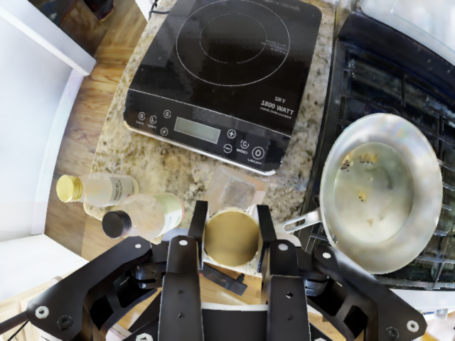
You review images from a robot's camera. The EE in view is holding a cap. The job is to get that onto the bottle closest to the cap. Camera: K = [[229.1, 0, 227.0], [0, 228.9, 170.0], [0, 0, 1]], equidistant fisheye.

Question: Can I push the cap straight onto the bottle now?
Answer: Not yet. Tilt the cap's rear end 4.6 deg to the left, pivoting on its leading end. Shift the cap 2 mm to the left and 16 mm toward the top of the picture. Then slide it straight on.
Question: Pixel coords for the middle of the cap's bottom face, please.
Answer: (231, 233)
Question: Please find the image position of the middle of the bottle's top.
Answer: (228, 204)
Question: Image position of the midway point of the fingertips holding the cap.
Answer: (231, 216)
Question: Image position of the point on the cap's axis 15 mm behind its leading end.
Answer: (231, 238)
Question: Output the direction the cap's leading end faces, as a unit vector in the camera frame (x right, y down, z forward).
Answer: [-0.01, 0.08, 1.00]
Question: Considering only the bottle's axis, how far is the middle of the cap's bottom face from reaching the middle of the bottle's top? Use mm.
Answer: Hard to tell when looking along the axis: roughly 4 to 19 mm. A look from the side would help.
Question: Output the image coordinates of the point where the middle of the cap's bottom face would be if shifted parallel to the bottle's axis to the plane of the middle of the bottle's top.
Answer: (232, 229)
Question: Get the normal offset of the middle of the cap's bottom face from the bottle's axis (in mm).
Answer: 16 mm
